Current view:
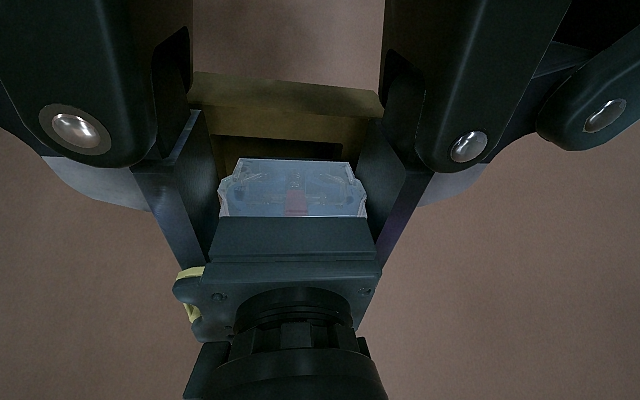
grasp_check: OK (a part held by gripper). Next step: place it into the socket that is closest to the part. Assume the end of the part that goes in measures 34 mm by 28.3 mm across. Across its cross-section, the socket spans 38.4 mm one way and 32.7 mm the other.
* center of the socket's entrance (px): [278, 184]
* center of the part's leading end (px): [294, 192]
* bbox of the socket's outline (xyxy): [208, 133, 343, 220]
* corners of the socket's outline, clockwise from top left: [208, 133], [343, 143], [328, 220], [224, 218]
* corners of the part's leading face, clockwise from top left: [240, 153], [347, 157], [335, 221], [250, 221]
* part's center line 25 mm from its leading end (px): [294, 252]
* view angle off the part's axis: 38°
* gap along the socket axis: 0.8 mm
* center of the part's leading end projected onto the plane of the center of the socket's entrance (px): [294, 190]
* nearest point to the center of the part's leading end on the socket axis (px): [278, 186]

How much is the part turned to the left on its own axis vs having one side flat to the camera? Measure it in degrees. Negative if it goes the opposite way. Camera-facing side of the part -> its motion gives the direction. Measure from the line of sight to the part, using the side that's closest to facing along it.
-1

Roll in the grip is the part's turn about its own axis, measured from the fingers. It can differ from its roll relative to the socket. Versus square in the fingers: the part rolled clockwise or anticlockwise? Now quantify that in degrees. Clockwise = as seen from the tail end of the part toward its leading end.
1° anticlockwise

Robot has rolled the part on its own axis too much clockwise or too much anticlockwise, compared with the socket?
anticlockwise

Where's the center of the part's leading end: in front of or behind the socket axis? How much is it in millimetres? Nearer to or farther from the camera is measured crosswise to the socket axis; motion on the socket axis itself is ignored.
2.3 mm behind

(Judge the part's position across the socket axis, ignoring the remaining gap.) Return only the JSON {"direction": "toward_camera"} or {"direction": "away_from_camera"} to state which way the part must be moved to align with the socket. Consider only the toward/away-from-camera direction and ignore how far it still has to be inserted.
{"direction": "toward_camera"}
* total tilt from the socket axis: 1°
